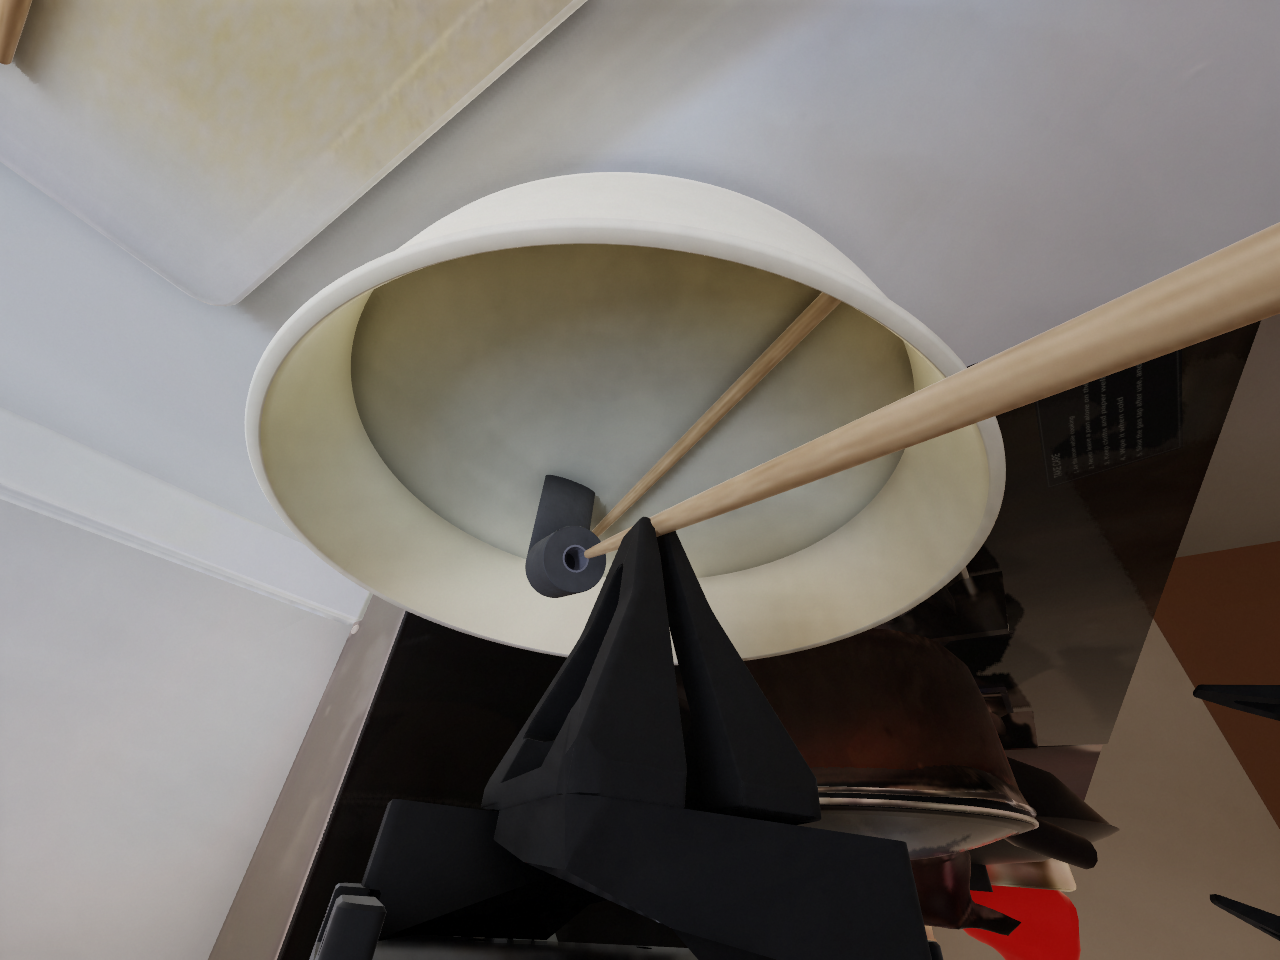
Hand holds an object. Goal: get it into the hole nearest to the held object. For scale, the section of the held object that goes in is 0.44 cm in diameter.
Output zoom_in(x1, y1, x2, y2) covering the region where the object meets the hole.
zoom_in(540, 510, 640, 610)
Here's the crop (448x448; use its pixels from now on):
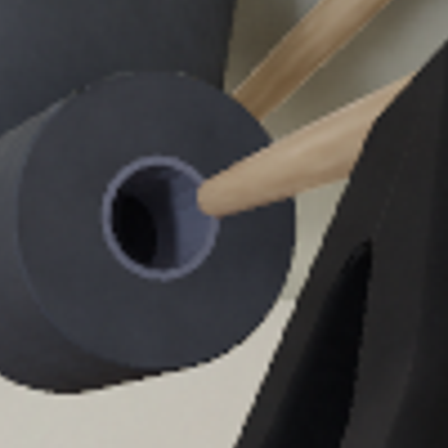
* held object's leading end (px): (211, 199)
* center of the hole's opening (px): (160, 217)
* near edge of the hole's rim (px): (113, 236)
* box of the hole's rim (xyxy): [110, 164, 209, 270]
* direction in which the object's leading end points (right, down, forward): [-0.40, 0.26, 0.88]
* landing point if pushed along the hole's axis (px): (164, 218)
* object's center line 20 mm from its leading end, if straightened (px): (298, 164)
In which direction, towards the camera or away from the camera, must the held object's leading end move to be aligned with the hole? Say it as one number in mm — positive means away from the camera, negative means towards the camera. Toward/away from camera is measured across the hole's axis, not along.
-0.3
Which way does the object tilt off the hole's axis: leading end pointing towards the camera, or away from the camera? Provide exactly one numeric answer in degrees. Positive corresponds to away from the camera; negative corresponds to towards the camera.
+4.4
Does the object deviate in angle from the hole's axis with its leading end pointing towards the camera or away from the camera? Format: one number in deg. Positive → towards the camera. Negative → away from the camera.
-4.4
